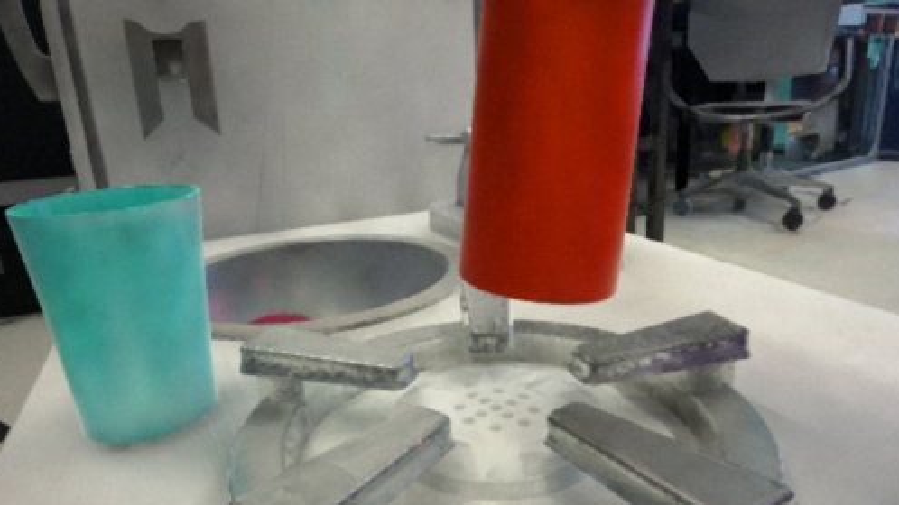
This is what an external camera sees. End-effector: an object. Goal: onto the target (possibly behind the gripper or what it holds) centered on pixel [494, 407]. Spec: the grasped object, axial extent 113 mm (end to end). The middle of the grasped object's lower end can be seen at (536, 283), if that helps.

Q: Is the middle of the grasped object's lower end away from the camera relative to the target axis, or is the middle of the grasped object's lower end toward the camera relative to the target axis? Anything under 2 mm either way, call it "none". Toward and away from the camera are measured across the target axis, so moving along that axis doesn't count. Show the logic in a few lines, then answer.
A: Bottom at (536, 283), target at (494, 407)
Gap along the axis ≈ 35.5 mm
Pushed straight on, it lands at (538, 422)
Its miss has a component of 14.9 px toward the camera
Scale that way ≈ 2.09 px/mm
Offset = 14.9 / 2.09 = 7.1 mm
So: Toward
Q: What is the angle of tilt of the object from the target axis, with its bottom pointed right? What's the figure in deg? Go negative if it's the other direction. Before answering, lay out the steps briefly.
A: Bottom at (536, 283)
50 mm back along its center line: (562, 52)
If it were straight, that would be at (532, 50)
The difference has a component of 30.7 px right
At about 4.91 px/mm, that's 30.7 / 4.91 = 6.3 mm
Its tail end leans asin(6.3 / 50) = 7° that way, so its bottom points left
So: -7
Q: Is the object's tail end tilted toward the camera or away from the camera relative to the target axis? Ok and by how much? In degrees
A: Away, 4°
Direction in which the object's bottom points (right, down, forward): [-0.08, 0.97, 0.22]
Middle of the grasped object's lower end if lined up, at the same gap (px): (489, 274)
